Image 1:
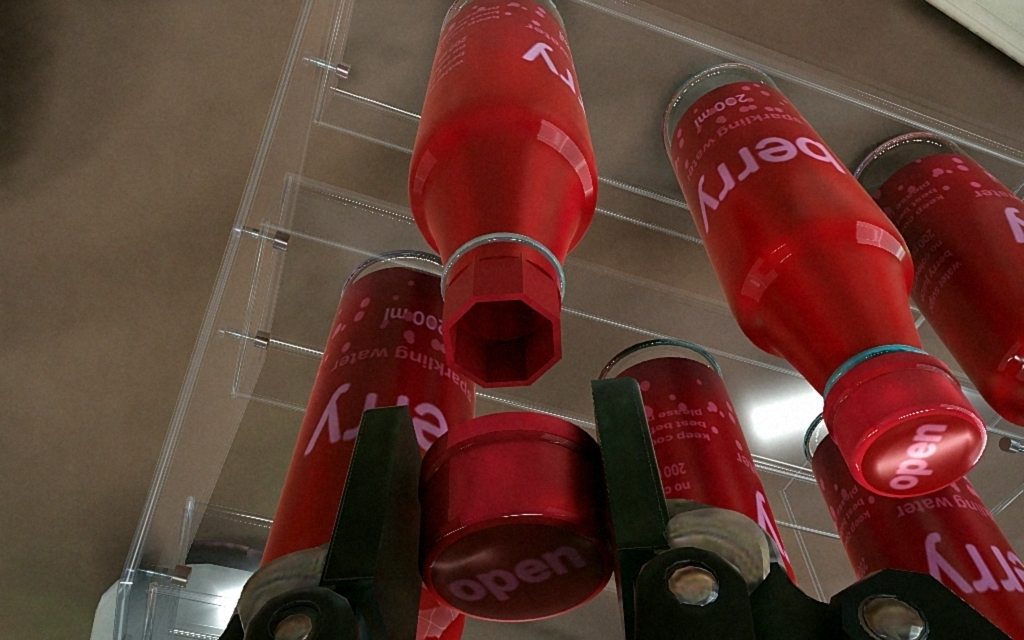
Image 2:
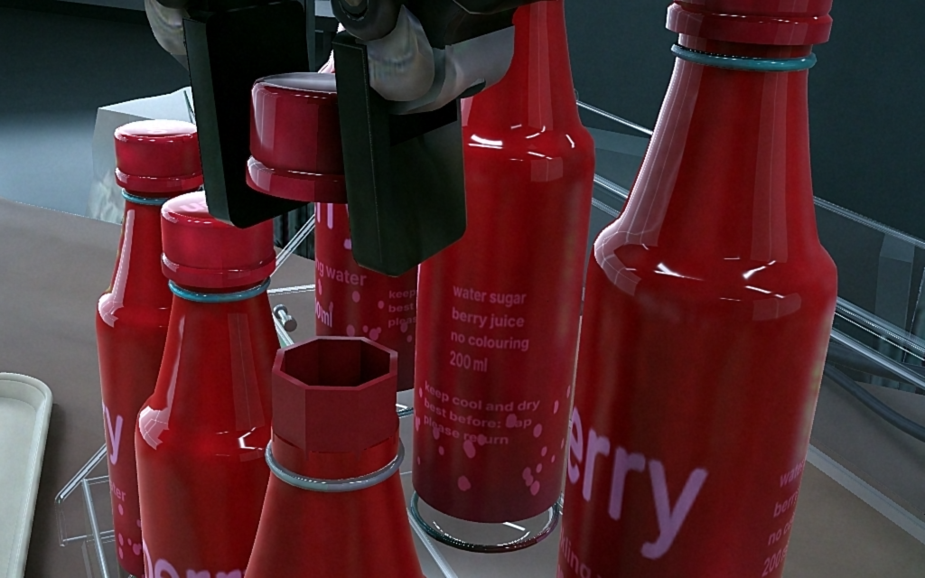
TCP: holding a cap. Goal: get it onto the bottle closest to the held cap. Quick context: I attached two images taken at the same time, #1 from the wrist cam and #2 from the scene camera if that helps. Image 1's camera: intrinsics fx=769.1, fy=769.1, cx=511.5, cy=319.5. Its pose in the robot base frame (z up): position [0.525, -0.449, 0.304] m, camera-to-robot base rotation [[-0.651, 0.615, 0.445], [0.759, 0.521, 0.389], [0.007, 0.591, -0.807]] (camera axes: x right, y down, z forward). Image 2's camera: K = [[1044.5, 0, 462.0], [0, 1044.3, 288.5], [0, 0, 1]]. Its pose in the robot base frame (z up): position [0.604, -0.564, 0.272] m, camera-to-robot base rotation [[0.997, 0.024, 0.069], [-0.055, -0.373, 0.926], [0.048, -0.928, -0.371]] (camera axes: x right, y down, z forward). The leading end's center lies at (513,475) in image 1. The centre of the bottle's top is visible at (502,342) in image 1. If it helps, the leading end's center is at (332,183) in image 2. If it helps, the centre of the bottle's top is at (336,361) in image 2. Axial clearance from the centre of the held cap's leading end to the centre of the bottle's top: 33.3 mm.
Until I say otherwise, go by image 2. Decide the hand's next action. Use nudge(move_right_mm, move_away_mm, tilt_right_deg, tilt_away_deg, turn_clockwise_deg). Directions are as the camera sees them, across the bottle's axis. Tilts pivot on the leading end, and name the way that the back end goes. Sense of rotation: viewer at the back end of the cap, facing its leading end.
nudge(0.8, -1.6, -2, -4, 0)
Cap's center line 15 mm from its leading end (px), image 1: (517,560)
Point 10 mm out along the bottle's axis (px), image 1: (502,376)
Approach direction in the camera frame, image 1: [-0.01, -0.59, 0.81]
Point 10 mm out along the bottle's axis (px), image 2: (336,311)
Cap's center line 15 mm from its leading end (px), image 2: (335,96)
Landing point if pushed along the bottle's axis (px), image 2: (331,357)
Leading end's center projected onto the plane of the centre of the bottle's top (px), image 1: (511,344)

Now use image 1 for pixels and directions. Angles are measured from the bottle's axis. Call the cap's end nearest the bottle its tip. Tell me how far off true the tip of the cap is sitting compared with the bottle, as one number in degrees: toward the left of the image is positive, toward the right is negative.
2°

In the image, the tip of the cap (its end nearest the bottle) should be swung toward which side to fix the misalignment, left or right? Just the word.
right
